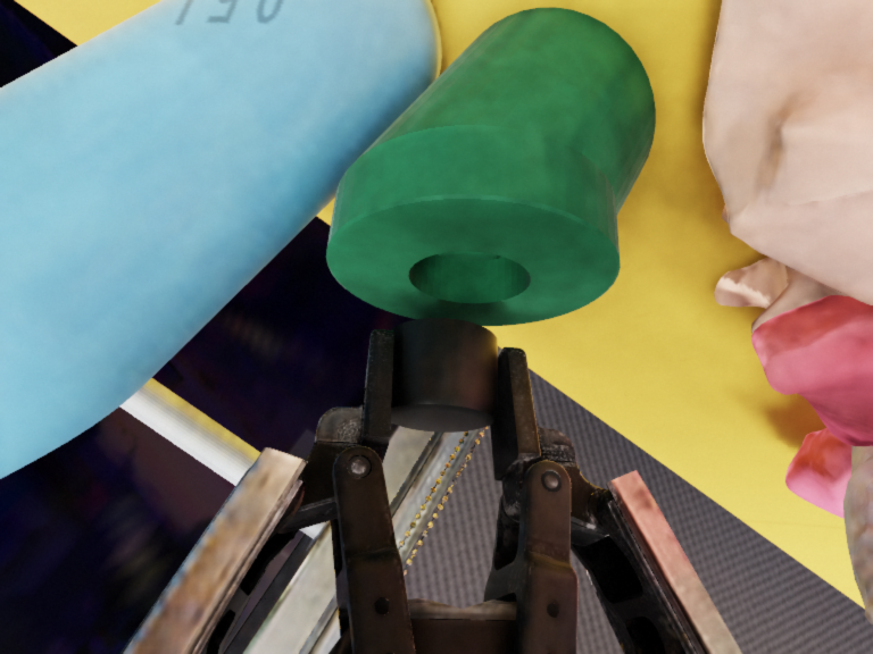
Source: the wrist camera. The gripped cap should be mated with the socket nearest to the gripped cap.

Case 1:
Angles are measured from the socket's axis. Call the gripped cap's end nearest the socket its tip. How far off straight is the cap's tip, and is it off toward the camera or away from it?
5°, away from the camera

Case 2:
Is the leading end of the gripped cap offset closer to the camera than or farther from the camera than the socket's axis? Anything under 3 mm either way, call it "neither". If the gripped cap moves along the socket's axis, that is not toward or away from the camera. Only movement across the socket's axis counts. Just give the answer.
Farther

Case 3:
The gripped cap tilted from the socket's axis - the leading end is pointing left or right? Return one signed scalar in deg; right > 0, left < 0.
-1
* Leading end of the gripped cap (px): (442, 341)
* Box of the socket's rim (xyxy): [408, 251, 530, 303]
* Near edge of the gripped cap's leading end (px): (442, 317)
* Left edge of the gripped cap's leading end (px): (387, 339)
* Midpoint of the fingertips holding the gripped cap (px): (442, 350)
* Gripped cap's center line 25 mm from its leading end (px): (438, 413)
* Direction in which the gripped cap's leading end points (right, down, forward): [0.05, -0.91, 0.41]
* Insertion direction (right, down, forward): [0.07, -0.94, 0.32]
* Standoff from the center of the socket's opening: 15.6 mm
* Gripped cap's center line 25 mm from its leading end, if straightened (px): (437, 414)
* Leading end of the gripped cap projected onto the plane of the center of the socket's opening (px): (444, 299)
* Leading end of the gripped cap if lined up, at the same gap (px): (466, 326)
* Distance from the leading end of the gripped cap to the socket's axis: 18.3 mm
